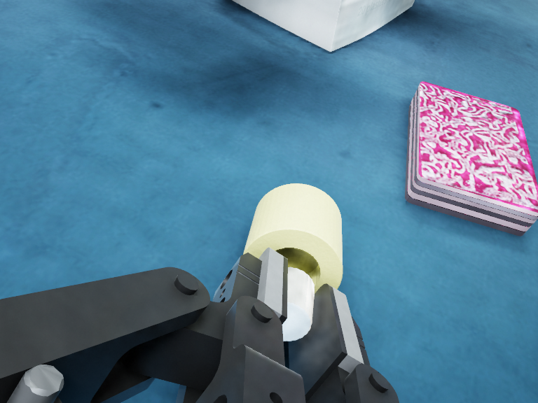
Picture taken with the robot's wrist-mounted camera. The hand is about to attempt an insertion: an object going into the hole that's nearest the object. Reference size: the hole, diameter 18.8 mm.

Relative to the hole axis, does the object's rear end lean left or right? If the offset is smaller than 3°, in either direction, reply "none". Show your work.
Leading end at (289, 286)
10 mm back along its center line: (286, 307)
If it were straight, that would be at (286, 307)
The difference has a component of 0.5 px left
At about 3.34 px/mm, that's 0.5 / 3.34 = 0.1 mm
Its rear end leans asin(0.1 / 10) = 1° that way, so its leading end points right
So: none

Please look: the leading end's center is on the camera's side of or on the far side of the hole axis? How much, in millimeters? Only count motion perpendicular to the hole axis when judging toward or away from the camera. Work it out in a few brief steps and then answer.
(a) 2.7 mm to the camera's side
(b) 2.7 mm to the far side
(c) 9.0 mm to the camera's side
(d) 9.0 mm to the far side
Leading end at (289, 286), hole at (291, 271)
Gap along the axis ≈ 4.2 mm
Pushed straight in, it lands at (290, 278)
Its miss has a component of 6.6 px away from the camera
Scale that way ≈ 2.45 px/mm
Offset = 6.6 / 2.45 = 2.7 mm
So: b

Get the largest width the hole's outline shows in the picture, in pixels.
59

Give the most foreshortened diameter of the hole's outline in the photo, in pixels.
47

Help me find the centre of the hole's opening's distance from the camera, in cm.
15.7 cm

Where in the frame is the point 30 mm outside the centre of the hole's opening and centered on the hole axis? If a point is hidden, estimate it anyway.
(282, 339)

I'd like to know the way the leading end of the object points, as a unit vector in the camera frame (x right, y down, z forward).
[0.13, -0.48, 0.87]

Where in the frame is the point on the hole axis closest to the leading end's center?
(290, 279)
